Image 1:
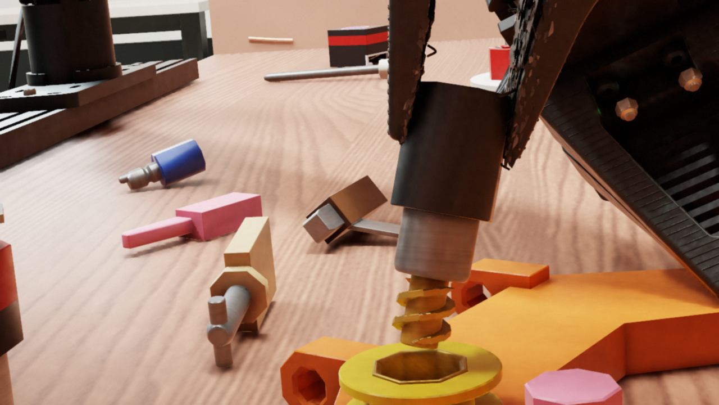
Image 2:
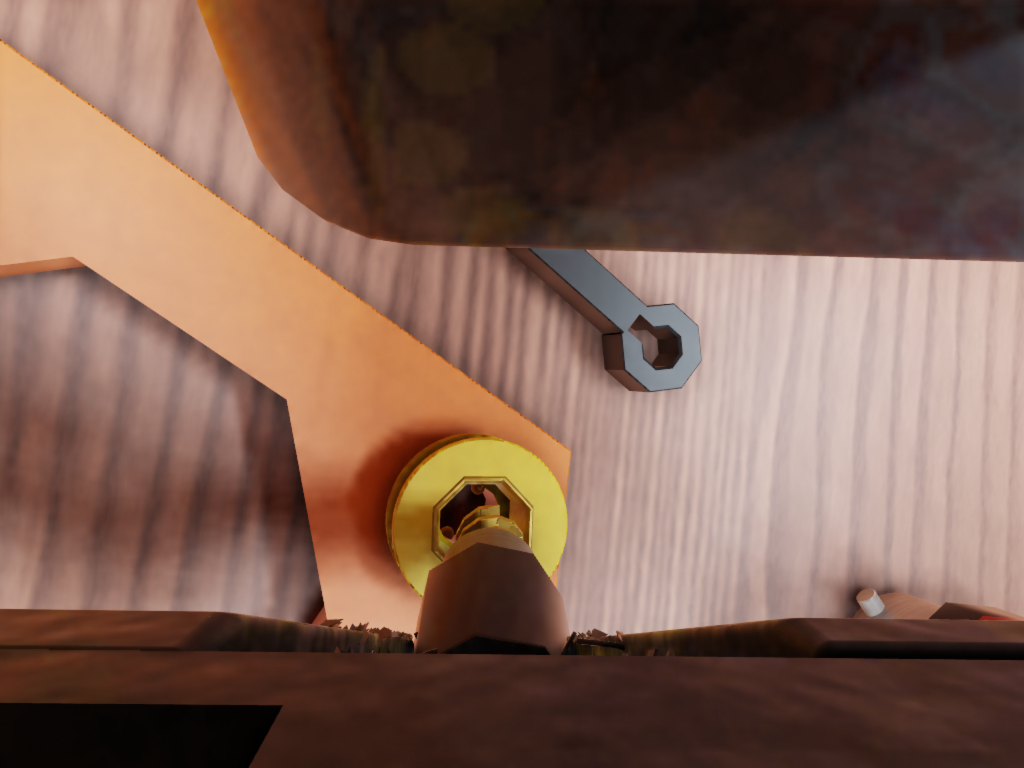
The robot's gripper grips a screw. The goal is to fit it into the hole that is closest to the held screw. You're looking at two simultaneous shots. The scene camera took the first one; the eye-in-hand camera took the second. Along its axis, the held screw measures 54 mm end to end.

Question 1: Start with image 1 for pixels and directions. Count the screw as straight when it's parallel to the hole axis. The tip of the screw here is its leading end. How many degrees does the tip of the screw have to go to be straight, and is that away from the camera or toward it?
13°, away from the camera

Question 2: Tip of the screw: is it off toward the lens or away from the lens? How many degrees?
Toward the lens, 13°

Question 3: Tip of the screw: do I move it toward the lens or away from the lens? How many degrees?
Away from the lens, 13°

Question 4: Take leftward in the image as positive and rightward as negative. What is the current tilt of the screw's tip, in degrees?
14°
